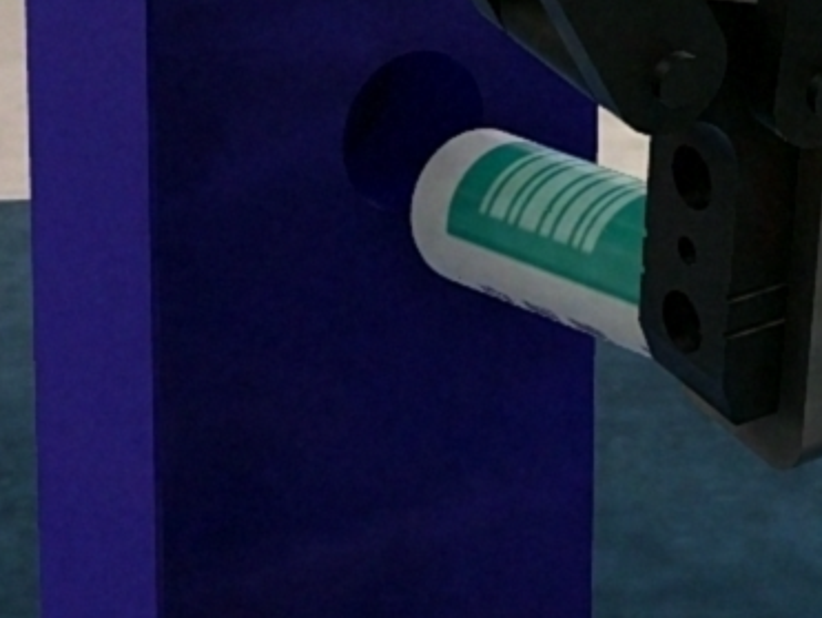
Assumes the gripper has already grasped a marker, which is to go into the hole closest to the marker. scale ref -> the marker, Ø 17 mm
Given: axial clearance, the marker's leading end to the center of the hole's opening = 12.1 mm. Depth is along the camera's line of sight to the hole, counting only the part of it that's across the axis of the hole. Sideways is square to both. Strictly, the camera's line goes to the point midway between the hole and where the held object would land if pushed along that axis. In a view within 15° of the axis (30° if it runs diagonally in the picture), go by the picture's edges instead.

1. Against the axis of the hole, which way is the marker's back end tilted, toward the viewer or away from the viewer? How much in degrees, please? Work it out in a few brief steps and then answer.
If it were straight, the marker would be seen about 38° from end-on
It's seen about 35° from end-on
Its back end leans 38 - 35 = 3° toward the viewer, so its leading end points away from the viewer
Answer: 3° toward

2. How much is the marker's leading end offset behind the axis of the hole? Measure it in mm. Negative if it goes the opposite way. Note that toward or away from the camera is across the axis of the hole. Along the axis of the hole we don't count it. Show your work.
Leading end at (475, 204), hole at (413, 131)
Gap along the axis ≈ 12.1 mm
Pushed straight in, it lands at (414, 174)
Its miss has a component of 19.4 px away from the viewer
Scale that way ≈ 7.22 px/mm
Offset = 19.4 / 7.22 = 2.7 mm
Answer: 2.7

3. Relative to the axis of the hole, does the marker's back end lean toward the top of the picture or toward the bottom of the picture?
up
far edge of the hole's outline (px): (473, 161)
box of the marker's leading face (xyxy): [409, 127, 540, 281]
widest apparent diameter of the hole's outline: 168 px
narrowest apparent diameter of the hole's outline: 133 px
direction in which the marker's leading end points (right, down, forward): [-0.57, -0.21, 0.80]
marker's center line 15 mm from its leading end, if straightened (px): (553, 244)
